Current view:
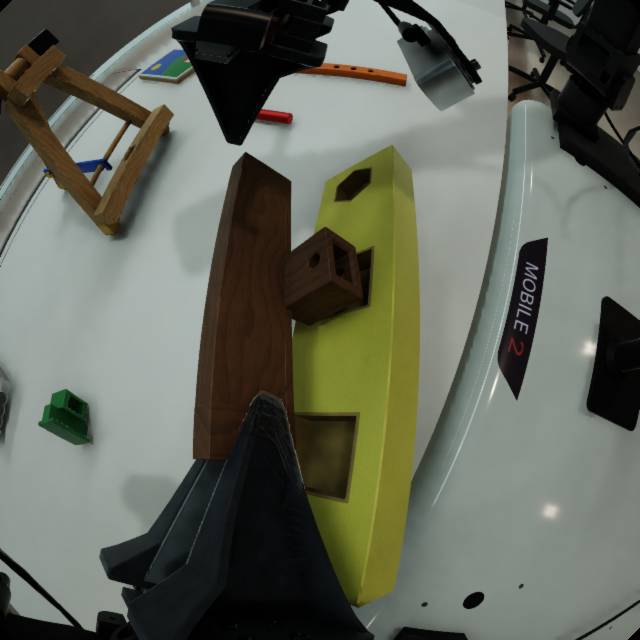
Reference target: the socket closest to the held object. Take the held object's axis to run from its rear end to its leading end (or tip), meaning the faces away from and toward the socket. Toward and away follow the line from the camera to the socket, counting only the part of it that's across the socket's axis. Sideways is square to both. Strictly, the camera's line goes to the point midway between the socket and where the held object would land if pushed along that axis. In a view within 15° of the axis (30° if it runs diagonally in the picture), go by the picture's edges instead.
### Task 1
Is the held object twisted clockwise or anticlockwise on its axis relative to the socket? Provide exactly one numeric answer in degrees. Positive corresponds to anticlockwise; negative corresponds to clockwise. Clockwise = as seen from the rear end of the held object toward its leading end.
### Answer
9.3
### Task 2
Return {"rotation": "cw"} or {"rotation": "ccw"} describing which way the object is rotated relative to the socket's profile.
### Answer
{"rotation": "ccw"}
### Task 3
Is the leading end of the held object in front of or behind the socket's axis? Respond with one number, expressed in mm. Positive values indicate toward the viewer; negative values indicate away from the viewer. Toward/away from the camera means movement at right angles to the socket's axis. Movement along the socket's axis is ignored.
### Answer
3.9
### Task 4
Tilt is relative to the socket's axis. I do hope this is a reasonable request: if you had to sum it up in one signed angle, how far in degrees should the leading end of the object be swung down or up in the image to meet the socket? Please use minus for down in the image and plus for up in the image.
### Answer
-7.0°
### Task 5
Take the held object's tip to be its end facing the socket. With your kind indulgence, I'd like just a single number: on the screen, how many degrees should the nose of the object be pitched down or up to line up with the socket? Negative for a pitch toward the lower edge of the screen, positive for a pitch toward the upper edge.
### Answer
-7.0°
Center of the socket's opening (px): (339, 285)
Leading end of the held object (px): (332, 286)
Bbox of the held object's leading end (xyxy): [307, 246, 364, 326]
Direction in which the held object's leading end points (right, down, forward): [0.70, 0.29, 0.65]
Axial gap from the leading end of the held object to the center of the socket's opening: 5.8 mm
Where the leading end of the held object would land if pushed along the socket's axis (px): (340, 292)
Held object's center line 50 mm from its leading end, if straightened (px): (246, 223)
